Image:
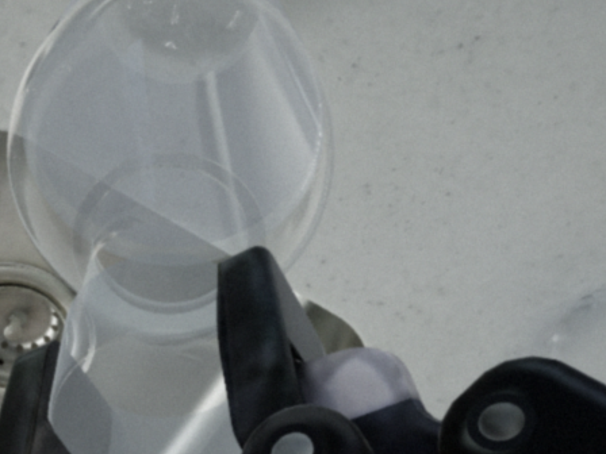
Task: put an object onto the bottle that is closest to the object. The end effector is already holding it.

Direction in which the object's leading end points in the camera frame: [-0.04, -0.44, 0.90]
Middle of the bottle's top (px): (169, 247)
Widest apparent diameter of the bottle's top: 196 px
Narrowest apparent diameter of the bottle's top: 177 px
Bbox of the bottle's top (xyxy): [71, 155, 266, 333]
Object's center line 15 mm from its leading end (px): (163, 409)
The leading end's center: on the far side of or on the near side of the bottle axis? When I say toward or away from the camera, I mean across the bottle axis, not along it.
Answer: Far side
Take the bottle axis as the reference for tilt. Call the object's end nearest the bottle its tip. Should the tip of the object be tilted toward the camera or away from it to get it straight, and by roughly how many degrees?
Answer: Away from the camera, 6°
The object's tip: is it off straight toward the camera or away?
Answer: Toward, by 6°.
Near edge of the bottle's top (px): (173, 154)
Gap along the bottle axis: 23 mm
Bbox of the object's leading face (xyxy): [63, 252, 266, 417]
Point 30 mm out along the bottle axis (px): (166, 341)
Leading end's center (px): (165, 339)
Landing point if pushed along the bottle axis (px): (168, 267)
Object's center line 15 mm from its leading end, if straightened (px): (163, 399)
